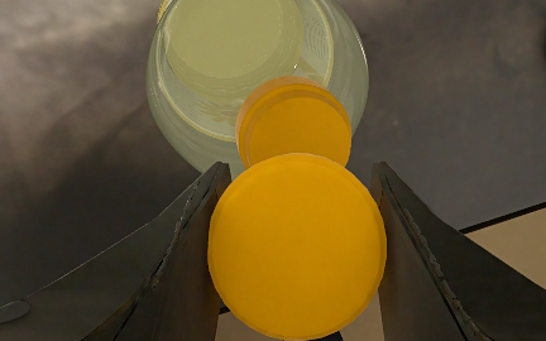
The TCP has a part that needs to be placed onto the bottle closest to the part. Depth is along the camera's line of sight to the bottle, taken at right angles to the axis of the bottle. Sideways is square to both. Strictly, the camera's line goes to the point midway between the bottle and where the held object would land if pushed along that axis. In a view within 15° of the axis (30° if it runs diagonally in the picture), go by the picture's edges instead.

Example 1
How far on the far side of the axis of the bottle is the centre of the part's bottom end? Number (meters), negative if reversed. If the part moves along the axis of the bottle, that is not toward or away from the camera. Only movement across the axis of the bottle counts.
0.002
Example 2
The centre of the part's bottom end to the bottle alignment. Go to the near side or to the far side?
near side
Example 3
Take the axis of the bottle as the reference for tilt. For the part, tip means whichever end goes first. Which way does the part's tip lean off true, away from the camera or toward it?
Away
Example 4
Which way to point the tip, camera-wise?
Toward the camera.
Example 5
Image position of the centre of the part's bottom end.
(298, 234)
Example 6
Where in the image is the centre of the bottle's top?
(301, 148)
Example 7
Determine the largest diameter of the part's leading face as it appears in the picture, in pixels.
167
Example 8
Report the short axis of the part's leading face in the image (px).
161
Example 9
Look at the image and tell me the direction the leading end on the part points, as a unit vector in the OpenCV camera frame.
[0.03, 0.15, 0.99]
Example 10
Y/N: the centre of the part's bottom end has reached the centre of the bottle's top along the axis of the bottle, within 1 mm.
no
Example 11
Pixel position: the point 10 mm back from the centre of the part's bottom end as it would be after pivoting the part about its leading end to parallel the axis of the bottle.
(309, 258)
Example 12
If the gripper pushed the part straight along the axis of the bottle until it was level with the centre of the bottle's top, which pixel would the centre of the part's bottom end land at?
(271, 171)
